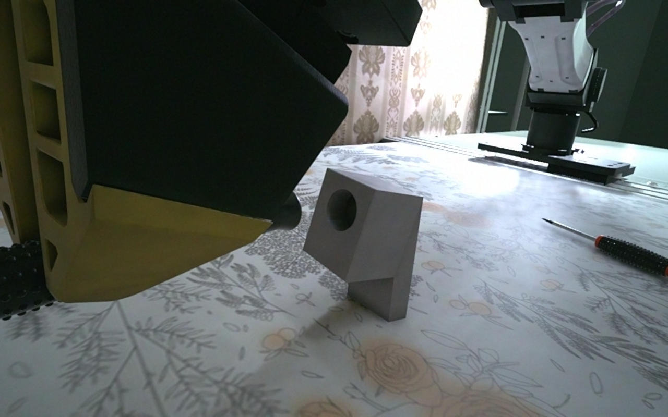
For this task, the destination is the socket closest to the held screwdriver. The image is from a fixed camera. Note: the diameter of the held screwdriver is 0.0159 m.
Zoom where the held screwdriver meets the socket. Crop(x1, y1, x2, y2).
crop(230, 150, 360, 280)
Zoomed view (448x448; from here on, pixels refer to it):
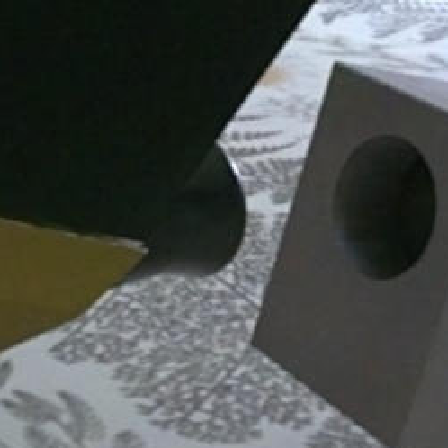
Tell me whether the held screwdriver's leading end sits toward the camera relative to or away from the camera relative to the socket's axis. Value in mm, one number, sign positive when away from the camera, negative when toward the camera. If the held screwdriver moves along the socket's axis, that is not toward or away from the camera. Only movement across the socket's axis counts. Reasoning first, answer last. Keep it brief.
Leading end at (198, 199), socket at (382, 207)
Gap along the axis ≈ 26.4 mm
Pushed straight in, it lands at (378, 213)
Its miss has a component of 2.9 px away from the camera
Scale that way ≈ 6.03 px/mm
Offset = 2.9 / 6.03 = 0.5 mm
Answer: 0.5
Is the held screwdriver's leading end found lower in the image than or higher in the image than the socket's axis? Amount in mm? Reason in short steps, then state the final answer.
Leading end at (198, 199), socket at (382, 207)
Gap along the axis ≈ 26.4 mm
Pushed straight in, it lands at (378, 213)
Its miss has a component of 6.3 px down in the image
Scale that way ≈ 8.5 px/mm
Offset = 6.3 / 8.5 = 0.7 mm
Answer: 0.7 mm lower
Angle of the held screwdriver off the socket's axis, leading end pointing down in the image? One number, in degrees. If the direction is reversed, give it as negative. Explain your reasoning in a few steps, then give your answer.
Leading end at (198, 199)
10 mm back along its center line: (125, 219)
If it were straight, that would be at (116, 193)
The difference has a component of 24.7 px down in the image
At about 10.28 px/mm, that's 24.7 / 10.28 = 2.4 mm
Its back end leans asin(2.4 / 10) = 14° that way, so its leading end points up in the image
Answer: -14
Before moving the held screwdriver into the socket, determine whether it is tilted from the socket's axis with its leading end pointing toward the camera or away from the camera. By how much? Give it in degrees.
8° away
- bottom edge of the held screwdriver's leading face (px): (205, 274)
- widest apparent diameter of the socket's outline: 146 px
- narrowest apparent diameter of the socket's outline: 103 px
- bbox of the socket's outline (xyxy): [332, 134, 436, 280]
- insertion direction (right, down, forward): [0.71, 0.06, 0.70]
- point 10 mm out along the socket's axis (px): (319, 202)
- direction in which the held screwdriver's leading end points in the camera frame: [0.61, -0.19, 0.77]
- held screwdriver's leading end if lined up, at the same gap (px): (201, 192)
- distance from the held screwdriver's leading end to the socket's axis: 0.9 mm
